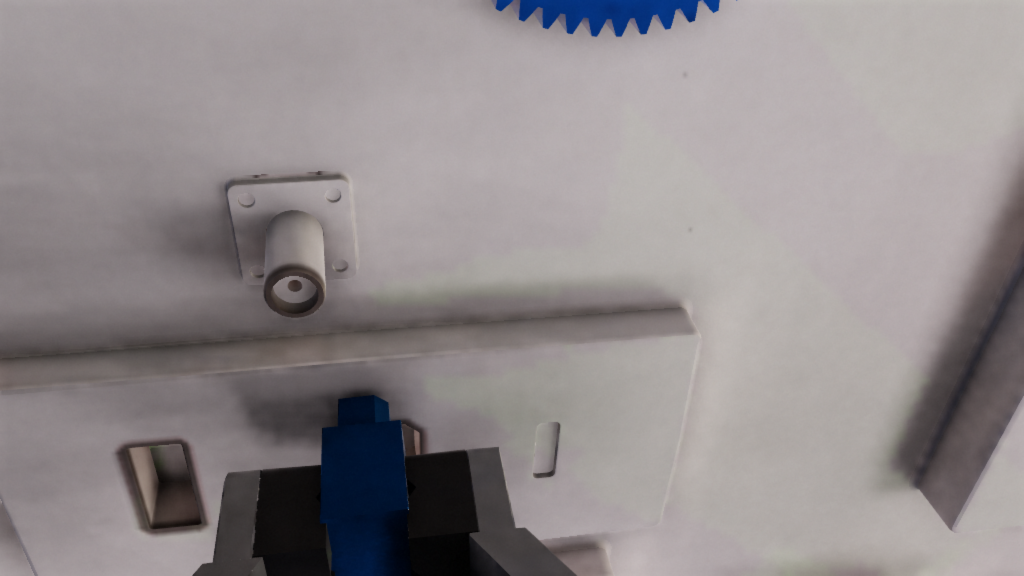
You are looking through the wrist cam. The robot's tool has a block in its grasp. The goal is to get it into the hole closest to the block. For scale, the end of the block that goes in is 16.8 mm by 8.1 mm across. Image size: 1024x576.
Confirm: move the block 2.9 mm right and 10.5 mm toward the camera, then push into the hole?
No. That move goes the wrong way. Twist the block 3° clockwise, as seen from its back end. Move the block 2.9 mm right and 10.5 mm away from the camera. Then push it straight in.

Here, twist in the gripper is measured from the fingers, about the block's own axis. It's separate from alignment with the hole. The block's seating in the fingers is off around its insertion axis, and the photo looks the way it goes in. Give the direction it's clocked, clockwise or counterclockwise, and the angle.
counterclockwise, 2°

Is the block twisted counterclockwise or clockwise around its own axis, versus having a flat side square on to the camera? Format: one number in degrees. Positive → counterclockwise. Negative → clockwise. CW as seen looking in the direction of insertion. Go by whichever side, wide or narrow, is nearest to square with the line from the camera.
5
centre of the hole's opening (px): (388, 466)
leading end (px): (368, 432)
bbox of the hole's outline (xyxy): [352, 425, 421, 506]
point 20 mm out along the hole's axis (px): (396, 561)
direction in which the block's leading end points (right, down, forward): [-0.16, -0.59, 0.79]
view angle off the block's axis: 45°
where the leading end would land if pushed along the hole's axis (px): (367, 425)
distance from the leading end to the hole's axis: 10.8 mm
